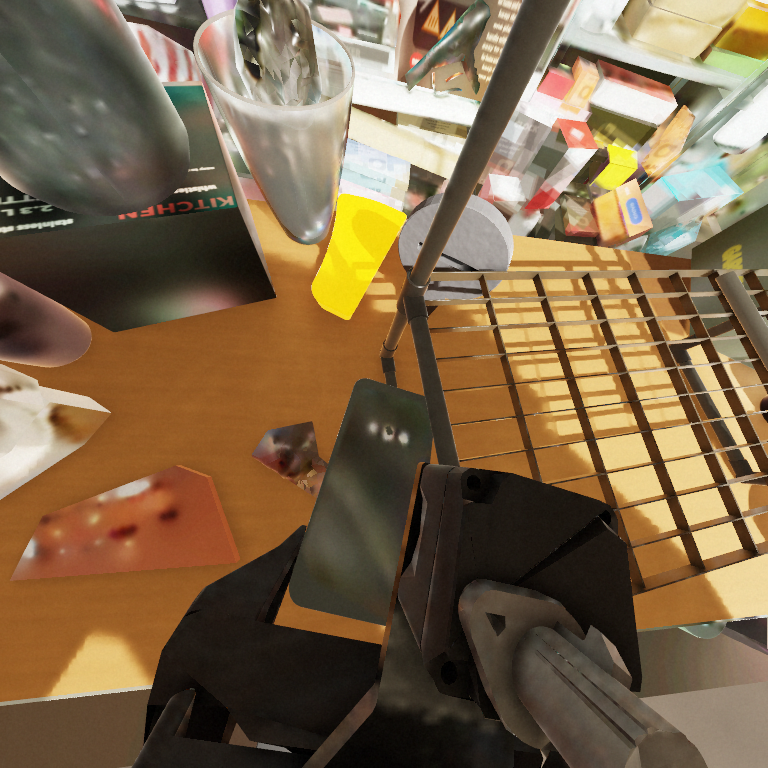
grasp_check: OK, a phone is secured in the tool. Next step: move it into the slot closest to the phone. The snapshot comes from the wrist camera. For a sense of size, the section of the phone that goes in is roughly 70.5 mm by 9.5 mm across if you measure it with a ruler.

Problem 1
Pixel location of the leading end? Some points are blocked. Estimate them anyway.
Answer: [396, 389]
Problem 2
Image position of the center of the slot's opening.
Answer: [449, 260]
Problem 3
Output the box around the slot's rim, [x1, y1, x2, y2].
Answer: [416, 241, 482, 278]
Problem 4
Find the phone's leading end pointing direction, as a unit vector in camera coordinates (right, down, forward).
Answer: [0.21, -0.81, 0.55]
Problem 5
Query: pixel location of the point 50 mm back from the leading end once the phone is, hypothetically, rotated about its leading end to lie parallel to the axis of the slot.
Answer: [372, 445]
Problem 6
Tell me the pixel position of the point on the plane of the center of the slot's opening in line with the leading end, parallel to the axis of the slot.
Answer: [452, 261]
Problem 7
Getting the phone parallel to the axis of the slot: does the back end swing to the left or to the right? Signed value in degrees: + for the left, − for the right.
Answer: 9
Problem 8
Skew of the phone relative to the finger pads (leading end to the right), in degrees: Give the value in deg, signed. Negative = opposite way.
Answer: 1
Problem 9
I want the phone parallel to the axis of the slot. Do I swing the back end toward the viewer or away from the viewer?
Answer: Away
